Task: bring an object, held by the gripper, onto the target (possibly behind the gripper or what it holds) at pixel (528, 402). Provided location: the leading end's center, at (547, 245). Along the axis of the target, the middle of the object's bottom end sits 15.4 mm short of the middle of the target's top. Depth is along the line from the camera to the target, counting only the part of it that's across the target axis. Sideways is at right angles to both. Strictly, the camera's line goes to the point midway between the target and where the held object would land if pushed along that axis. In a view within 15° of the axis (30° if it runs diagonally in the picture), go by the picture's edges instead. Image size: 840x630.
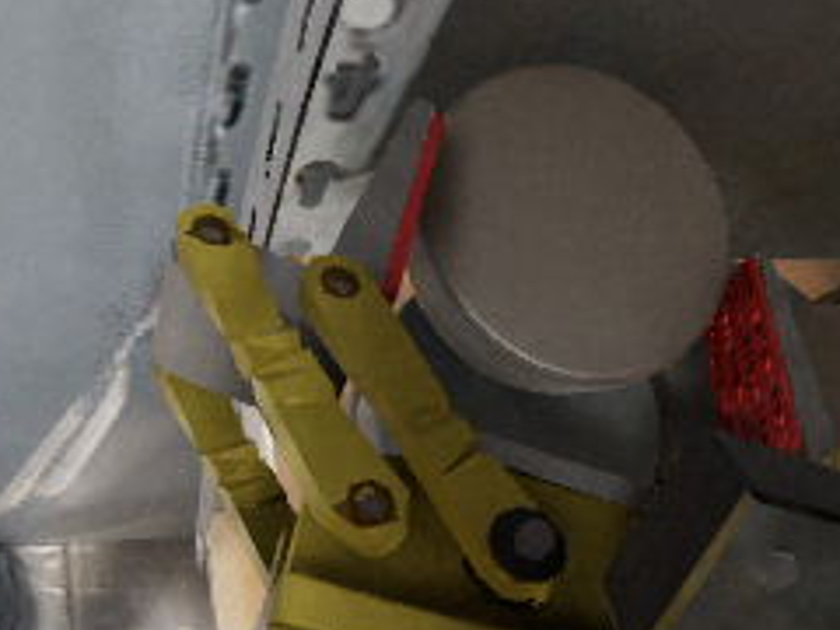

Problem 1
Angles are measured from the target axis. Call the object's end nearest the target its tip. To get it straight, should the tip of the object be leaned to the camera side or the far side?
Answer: Lean it 10.3° to the camera side.
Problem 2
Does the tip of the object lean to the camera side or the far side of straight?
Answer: It leans to the far side, by 10.3°.
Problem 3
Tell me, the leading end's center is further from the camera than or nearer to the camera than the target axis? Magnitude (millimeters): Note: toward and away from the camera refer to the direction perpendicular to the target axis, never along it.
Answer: further, 27 mm
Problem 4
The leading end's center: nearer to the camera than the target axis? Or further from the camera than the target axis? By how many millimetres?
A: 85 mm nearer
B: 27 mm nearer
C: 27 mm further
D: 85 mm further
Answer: C
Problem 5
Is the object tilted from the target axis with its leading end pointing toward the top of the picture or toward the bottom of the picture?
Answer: up
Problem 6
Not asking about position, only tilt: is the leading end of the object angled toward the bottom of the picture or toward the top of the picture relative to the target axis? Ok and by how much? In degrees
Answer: up, 5.9°
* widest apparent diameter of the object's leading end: 297 px
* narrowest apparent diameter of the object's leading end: 259 px
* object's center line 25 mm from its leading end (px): (589, 211)
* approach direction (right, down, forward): [-0.44, 0.48, 0.76]
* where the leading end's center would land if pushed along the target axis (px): (523, 273)
